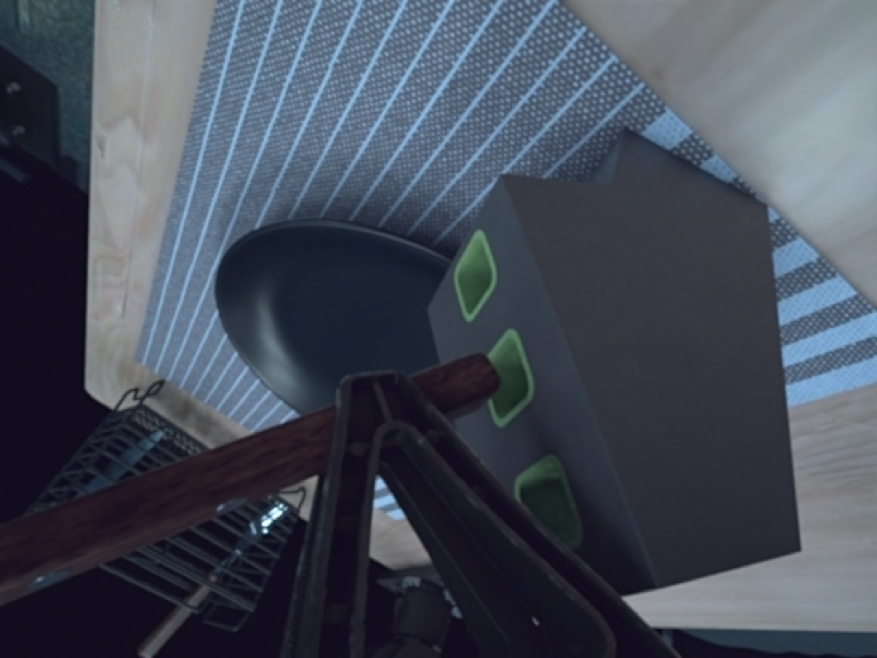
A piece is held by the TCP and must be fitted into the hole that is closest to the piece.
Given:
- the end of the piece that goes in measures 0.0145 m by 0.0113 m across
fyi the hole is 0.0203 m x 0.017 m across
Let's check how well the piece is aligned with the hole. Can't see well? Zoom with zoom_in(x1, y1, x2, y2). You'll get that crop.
zoom_in(410, 260, 630, 480)
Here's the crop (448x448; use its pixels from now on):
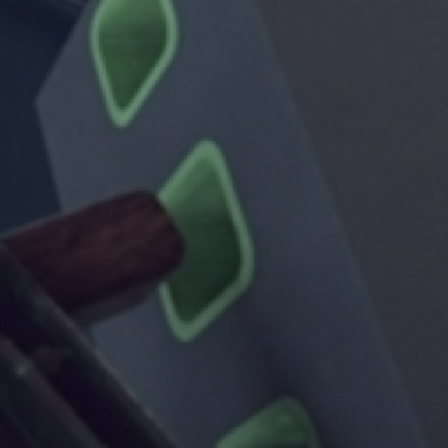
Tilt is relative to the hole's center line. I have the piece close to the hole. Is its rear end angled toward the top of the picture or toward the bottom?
Bottom
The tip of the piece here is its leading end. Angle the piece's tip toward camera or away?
toward
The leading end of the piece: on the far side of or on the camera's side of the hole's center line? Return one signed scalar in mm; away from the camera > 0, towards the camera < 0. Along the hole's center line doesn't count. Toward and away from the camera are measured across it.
-7
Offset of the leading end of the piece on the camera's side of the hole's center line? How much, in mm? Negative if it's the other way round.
7
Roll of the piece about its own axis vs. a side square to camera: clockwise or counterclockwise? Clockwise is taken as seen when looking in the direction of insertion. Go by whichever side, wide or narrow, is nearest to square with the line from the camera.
counterclockwise
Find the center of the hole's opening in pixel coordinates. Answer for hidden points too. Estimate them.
(194, 242)
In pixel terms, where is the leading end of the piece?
(152, 241)
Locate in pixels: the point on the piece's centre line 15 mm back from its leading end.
(51, 281)
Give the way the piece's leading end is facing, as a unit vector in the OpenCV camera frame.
[0.82, -0.25, 0.52]
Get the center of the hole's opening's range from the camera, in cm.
14.1 cm
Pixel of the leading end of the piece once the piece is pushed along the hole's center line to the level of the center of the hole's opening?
(221, 238)
